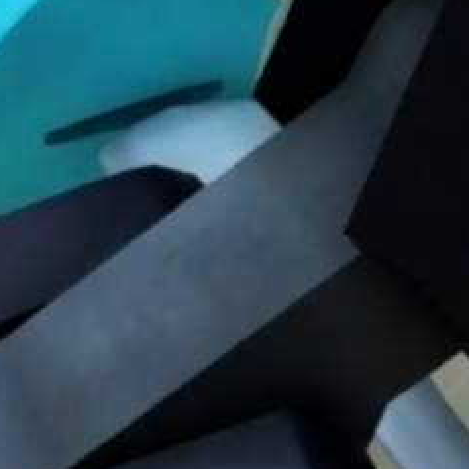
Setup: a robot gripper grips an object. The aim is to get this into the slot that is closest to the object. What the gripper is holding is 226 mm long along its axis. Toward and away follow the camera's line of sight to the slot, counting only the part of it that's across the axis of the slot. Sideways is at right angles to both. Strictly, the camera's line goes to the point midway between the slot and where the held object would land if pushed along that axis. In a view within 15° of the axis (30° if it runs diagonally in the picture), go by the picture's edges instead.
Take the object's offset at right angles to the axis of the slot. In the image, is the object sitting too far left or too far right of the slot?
Right

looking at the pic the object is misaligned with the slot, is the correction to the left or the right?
to the left

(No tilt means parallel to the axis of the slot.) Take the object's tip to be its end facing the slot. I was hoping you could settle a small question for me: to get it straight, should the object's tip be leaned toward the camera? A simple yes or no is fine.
Yes

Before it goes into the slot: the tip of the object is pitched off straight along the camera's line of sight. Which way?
Away from the lens
